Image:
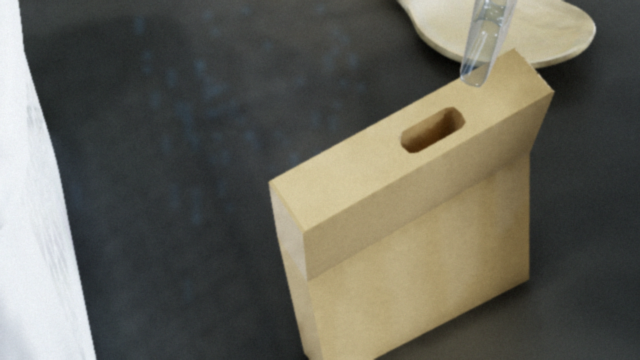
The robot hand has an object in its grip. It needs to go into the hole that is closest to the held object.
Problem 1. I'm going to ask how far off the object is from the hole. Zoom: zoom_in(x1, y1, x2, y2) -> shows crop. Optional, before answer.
zoom_in(370, 0, 640, 270)
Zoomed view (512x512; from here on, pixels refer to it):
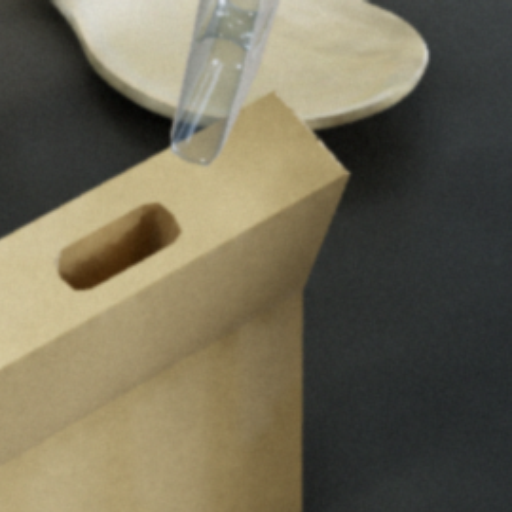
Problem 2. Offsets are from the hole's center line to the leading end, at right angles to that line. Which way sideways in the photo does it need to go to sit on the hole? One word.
left
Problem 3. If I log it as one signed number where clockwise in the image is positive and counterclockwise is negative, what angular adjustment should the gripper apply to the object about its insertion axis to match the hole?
33°
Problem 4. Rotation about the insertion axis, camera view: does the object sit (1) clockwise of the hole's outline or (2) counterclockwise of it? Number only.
2
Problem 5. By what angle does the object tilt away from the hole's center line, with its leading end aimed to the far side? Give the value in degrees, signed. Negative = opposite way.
8
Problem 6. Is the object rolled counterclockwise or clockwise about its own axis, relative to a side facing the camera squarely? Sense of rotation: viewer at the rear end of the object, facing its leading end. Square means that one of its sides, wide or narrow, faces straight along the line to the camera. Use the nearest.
clockwise
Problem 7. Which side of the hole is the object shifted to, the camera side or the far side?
The far side, 8.3 mm.
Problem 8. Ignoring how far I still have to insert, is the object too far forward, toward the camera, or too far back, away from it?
It's too far back.
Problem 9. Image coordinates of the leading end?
(212, 110)
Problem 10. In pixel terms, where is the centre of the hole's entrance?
(117, 246)
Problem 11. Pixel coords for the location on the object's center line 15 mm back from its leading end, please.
(229, 46)
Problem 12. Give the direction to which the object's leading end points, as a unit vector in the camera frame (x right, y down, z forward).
[0.05, 0.33, 0.94]
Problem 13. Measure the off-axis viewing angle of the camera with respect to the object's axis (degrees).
28
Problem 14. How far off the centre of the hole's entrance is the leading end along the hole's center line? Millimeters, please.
20.2 mm
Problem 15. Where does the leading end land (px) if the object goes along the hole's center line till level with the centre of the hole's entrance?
(188, 203)
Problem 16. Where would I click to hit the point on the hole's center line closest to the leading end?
(134, 156)
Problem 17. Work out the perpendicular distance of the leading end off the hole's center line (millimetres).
11.2
